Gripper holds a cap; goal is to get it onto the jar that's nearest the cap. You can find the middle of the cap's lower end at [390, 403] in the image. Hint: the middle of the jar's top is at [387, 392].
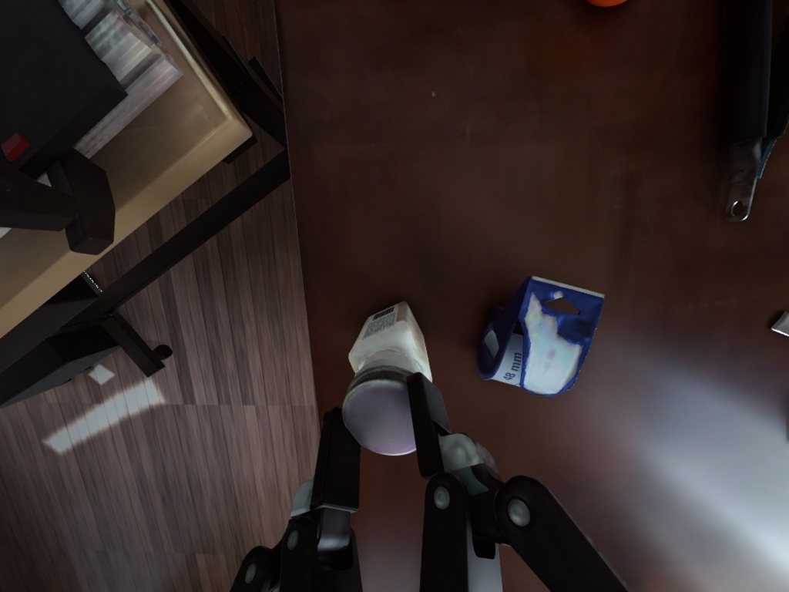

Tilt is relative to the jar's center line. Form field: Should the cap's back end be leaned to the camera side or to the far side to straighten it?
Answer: The back end should be leaned 6.9° to the camera side.
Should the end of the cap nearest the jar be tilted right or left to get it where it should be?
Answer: left
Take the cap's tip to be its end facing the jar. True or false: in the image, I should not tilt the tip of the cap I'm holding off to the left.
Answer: False
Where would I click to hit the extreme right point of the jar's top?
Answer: [423, 396]
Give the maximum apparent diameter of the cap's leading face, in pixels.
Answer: 90 px
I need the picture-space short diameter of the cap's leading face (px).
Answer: 72 px
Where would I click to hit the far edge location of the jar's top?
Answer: [384, 424]
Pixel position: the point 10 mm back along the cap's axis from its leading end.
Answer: [386, 419]
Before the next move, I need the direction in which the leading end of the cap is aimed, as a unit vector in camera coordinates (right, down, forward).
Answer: [0.15, -0.30, 0.94]
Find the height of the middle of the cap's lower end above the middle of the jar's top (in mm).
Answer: 9.2 mm
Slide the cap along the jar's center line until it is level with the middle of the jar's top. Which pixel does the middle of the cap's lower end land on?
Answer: [391, 392]
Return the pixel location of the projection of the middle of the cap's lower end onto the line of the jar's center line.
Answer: [386, 403]
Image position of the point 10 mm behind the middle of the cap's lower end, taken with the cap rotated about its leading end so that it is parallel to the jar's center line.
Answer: [389, 417]
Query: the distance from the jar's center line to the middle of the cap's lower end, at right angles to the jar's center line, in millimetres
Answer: 2.1 mm
